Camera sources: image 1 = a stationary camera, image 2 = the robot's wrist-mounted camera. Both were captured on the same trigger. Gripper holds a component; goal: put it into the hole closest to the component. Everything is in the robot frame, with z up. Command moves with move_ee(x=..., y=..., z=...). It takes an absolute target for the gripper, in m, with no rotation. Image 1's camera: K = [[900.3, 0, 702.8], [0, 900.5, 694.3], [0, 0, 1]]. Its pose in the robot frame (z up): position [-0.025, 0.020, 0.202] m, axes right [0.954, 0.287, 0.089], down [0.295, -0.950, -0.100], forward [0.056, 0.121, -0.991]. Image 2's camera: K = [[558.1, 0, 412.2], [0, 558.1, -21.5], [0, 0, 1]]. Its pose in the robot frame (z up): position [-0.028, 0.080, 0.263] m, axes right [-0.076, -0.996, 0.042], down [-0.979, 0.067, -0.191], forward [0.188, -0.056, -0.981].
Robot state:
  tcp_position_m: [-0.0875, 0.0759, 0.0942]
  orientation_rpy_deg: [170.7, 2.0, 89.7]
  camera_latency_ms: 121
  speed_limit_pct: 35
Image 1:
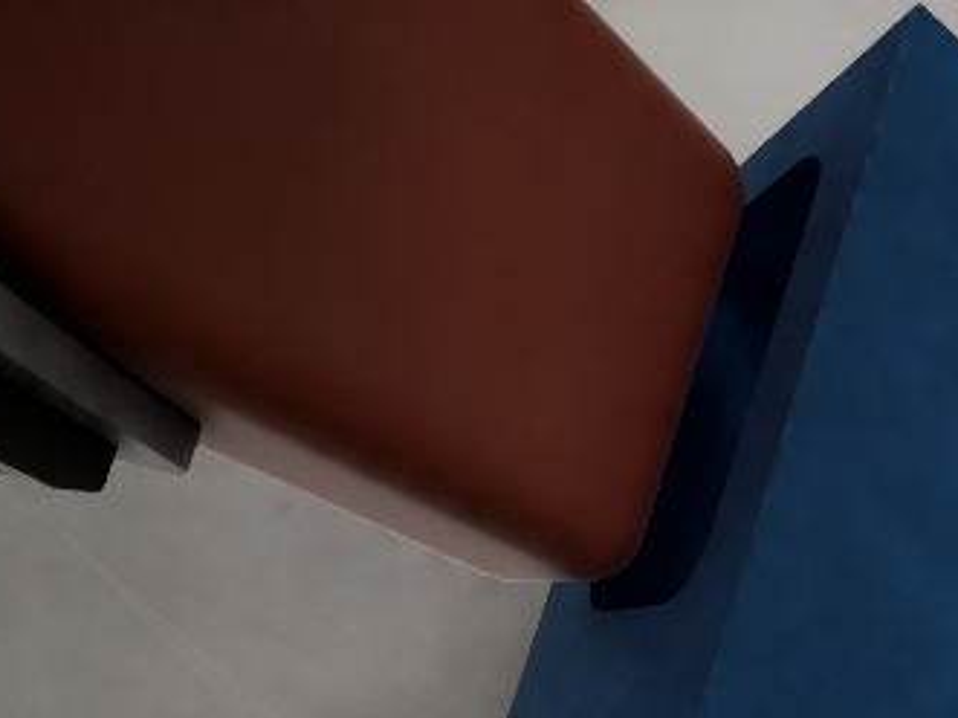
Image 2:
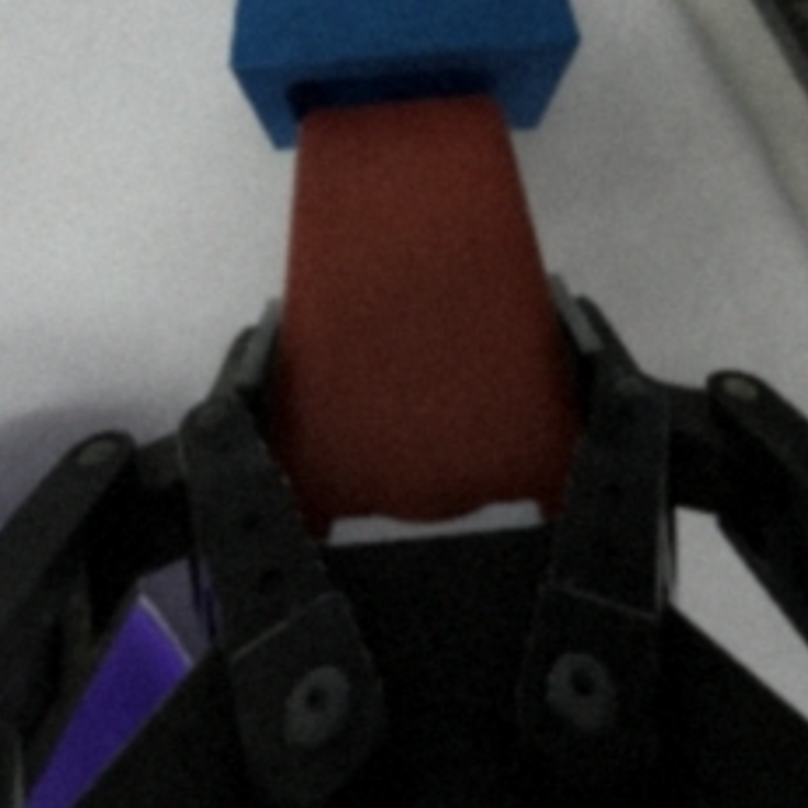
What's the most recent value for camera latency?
121 ms
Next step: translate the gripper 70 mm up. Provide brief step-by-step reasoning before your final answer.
Now at [-0.0875, 0.0759, 0.0942]
Move by [0.0000, 0.0000, 0.0700]
x: -0.0875 + 0.0000 = -0.0875
y: 0.0759 + 0.0000 = 0.0759
z: 0.0942 + 0.0700 = 0.1642
Answer: move_ee(x=-0.0875, y=0.0759, z=0.1642)
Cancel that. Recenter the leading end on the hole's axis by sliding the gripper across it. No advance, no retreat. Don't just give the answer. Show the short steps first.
Now at [-0.0875, 0.0759, 0.0942]
Move by [0.0019, 0.0023, 0.0041]
x: -0.0875 + 0.0019 = -0.0856
y: 0.0759 + 0.0023 = 0.0782
z: 0.0942 + 0.0041 = 0.0983
Answer: move_ee(x=-0.0856, y=0.0782, z=0.0983)
